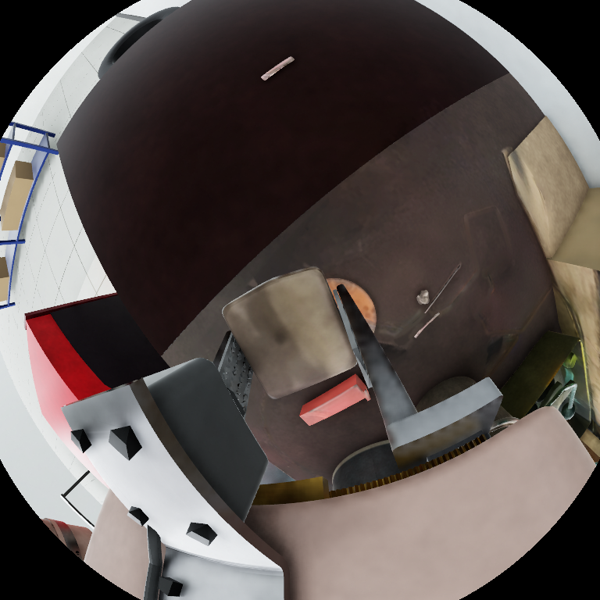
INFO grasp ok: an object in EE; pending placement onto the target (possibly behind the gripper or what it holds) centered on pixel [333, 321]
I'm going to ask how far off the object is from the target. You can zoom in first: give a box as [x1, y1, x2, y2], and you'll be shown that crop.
[220, 190, 440, 410]
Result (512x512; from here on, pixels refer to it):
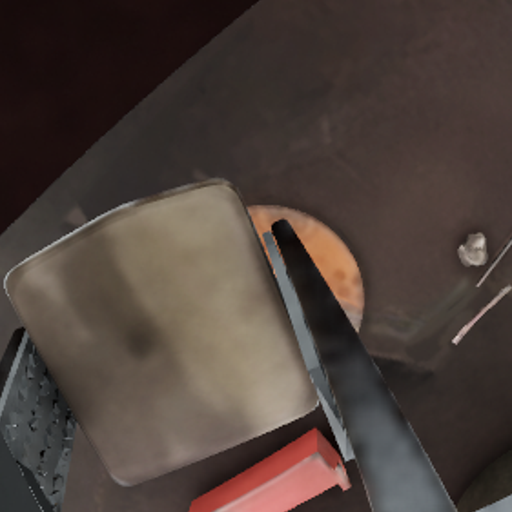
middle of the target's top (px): [264, 305]
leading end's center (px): [167, 327]
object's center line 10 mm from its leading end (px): [160, 340]
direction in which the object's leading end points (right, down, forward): [0.11, -0.18, 0.98]

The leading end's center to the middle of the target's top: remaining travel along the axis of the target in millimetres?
Unclear at this size: probably 105 to 131 mm. A closer look would settle it.
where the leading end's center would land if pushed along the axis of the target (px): [204, 250]
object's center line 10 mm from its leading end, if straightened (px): [160, 340]

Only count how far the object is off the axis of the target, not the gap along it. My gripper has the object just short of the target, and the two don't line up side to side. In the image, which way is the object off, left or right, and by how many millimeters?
Left, 27.8 mm

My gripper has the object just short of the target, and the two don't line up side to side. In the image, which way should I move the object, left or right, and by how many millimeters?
Right, 27.8 mm

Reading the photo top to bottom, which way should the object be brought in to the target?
Toward the bottom

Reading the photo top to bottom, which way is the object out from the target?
Toward the top
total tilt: 0°
